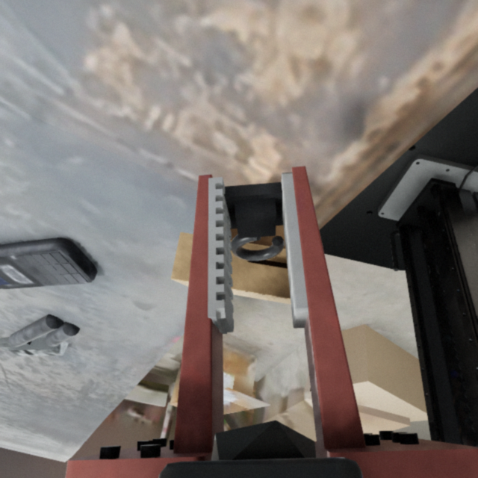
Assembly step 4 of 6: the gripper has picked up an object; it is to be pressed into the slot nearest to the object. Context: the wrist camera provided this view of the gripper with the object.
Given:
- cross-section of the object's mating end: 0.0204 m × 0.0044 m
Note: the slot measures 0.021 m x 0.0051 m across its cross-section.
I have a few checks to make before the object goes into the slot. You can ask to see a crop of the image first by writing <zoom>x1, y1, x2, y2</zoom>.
<zoom>190, 160, 320, 290</zoom>
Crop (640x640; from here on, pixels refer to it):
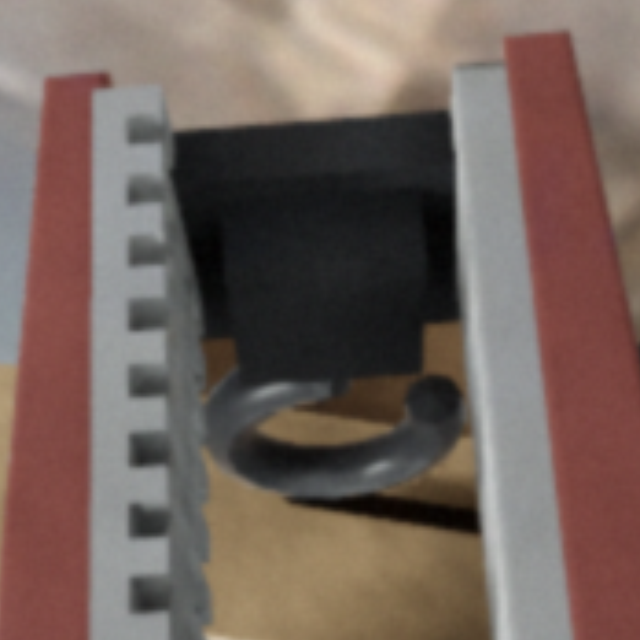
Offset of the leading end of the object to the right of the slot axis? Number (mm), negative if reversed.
-5.1
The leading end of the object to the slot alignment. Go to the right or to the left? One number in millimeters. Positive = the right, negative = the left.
+5.1
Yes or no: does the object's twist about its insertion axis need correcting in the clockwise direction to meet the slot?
Yes
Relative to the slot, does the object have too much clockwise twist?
No.
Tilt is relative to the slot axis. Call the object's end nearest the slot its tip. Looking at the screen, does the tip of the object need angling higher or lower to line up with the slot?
Higher
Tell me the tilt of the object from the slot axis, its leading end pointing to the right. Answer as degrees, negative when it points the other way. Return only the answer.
+2
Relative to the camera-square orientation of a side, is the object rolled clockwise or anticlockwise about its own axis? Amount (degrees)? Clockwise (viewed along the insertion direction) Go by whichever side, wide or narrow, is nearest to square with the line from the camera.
anticlockwise, 1°
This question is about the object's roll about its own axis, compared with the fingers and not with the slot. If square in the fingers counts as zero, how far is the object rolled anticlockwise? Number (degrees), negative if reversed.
+1
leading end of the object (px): (335, 484)
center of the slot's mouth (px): (395, 490)
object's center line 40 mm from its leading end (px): (319, 191)
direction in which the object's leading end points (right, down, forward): [0.07, 0.49, 0.87]
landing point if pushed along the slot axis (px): (334, 493)
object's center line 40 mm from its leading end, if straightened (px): (344, 382)
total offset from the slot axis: 5.1 mm
